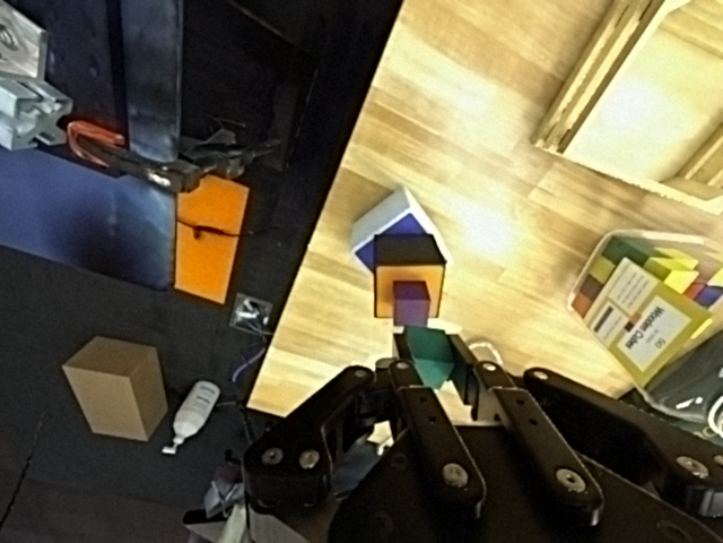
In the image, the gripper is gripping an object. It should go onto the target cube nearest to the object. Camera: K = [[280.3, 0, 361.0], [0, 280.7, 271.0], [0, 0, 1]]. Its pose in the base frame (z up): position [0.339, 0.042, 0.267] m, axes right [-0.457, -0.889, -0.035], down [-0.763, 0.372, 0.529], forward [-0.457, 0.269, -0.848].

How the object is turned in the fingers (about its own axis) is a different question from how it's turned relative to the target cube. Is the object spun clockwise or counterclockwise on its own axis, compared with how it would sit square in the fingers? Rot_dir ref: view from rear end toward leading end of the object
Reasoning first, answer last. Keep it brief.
Across its leading end, its midline runs from (399, 337) to (439, 342)
Square in the fingers, that would run from (399, 339) to (439, 340)
So it's rolled about 10° clockwise
=> Clockwise

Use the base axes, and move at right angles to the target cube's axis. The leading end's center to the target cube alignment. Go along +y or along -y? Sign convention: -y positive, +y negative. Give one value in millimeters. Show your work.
Move right ≈ -1.8 mm, along [-0.24, -0.97, 0.00]
Move farther from the camera ≈ 1.9 mm, along [-0.97, 0.24, 0.00]
y: -1.8 × -0.97 + 1.9 × 0.24 = 2.2 mm
=> -2.2

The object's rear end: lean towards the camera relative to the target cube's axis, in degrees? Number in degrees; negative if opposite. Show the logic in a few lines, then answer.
If it were straight, the object would be seen about 46° from end-on
It's seen about 49° from end-on
Its rear end leans 49 - 46 = 3° farther from the camera, so its leading end points closer to the camera
=> -3

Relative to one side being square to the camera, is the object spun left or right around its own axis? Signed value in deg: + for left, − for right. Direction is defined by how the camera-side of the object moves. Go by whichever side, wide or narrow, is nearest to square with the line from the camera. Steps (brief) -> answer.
Across its leading end, its midline runs from (399, 337) to (439, 342)
Square to the camera, that would run from (399, 342) to (440, 337)
So it's rolled about 23° right
=> -23

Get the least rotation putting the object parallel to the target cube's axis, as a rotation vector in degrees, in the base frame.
[1, 3, 0]

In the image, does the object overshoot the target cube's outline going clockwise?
Yes.

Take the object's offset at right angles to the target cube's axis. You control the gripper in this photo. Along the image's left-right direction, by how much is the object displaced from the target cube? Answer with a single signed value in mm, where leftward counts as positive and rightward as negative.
-1.8 mm

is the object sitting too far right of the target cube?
yes

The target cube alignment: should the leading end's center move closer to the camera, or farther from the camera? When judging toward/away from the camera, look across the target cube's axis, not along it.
Farther

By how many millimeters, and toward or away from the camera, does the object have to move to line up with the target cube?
1.9 mm away from the camera.

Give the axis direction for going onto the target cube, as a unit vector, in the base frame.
[0.00, 0.00, -1.00]

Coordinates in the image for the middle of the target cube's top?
(411, 314)

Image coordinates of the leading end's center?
(419, 340)

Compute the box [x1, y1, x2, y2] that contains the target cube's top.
[393, 299, 432, 327]

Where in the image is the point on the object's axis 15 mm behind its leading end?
(423, 360)

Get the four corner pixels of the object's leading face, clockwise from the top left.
(404, 323), (445, 328), (432, 355), (395, 350)

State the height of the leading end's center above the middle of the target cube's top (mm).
26.9

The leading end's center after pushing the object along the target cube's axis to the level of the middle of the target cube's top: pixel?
(414, 311)
